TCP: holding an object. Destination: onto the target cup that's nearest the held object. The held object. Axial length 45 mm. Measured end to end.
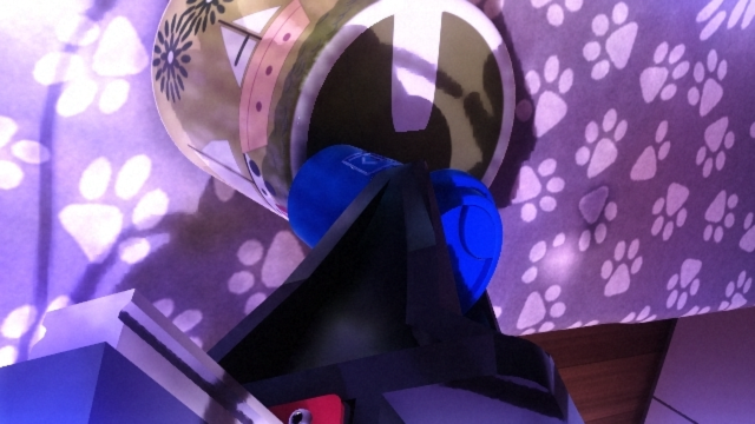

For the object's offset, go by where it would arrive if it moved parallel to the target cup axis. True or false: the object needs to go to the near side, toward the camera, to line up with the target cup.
False
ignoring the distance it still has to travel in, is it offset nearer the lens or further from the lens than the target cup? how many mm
nearer the lens, 18.7 mm
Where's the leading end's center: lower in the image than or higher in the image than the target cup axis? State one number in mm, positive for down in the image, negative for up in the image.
+24.7
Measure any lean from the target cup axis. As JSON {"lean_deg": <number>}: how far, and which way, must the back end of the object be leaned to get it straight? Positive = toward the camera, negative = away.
{"lean_deg": 8}
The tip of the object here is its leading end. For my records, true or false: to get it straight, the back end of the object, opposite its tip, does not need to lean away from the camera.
True
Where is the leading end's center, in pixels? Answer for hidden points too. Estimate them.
(328, 193)
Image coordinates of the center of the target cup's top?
(411, 130)
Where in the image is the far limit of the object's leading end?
(362, 207)
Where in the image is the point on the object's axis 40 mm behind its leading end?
(437, 256)
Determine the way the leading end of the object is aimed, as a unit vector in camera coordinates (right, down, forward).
[-0.64, -0.36, 0.68]
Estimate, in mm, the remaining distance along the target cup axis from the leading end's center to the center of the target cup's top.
4.5 mm
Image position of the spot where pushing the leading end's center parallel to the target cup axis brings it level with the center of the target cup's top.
(319, 188)
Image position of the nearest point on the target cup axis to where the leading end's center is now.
(421, 134)
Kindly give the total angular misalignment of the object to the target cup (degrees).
8 degrees
